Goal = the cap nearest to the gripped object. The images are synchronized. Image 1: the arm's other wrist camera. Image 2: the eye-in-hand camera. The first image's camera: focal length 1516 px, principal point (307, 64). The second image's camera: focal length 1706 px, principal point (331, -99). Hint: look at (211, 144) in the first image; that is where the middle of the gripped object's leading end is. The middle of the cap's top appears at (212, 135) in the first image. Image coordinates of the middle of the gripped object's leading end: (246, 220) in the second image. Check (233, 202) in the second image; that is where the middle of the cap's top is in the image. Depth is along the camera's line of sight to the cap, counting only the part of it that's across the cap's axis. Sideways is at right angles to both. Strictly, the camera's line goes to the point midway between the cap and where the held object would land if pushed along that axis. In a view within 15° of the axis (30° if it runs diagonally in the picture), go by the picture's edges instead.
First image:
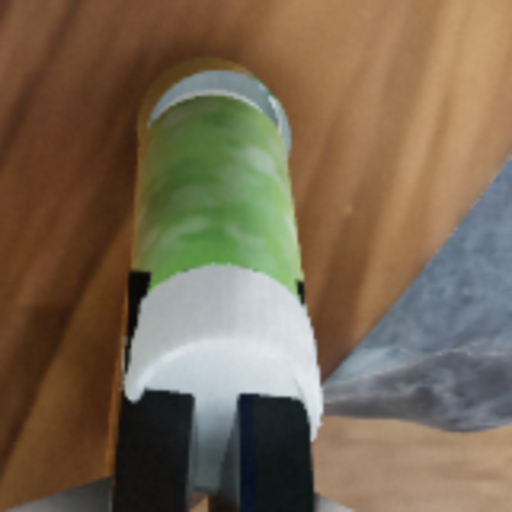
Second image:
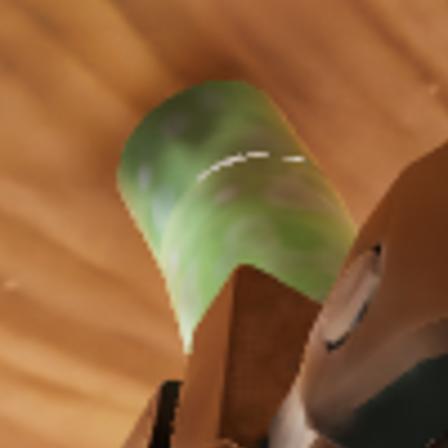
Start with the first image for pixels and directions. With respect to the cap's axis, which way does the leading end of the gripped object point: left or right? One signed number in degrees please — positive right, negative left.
6
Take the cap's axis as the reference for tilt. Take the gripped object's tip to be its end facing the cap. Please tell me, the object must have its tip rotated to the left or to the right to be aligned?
To the left.
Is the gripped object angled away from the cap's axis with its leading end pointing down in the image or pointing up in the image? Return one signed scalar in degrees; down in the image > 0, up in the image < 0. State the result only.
-17
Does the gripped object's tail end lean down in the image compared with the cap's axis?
yes
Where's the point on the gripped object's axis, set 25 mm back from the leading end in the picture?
(213, 251)
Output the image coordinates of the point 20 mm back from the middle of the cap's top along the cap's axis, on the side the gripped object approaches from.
(234, 166)
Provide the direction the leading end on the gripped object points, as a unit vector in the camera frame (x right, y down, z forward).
[-0.06, -0.42, 0.90]
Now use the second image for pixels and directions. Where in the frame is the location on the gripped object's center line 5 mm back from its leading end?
(257, 245)
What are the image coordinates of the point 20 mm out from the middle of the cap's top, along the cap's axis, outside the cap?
(321, 342)
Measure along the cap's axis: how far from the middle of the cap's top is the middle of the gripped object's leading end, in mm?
4 mm
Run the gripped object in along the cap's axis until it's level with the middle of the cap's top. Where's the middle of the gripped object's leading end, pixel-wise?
(232, 197)
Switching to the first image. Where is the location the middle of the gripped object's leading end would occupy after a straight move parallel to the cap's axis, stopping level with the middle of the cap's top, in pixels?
(208, 139)
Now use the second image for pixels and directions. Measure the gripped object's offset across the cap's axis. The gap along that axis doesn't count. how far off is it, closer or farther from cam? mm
closer, 1 mm
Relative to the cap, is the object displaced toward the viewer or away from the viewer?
Toward the viewer
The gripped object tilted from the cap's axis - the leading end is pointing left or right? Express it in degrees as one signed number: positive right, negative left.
5
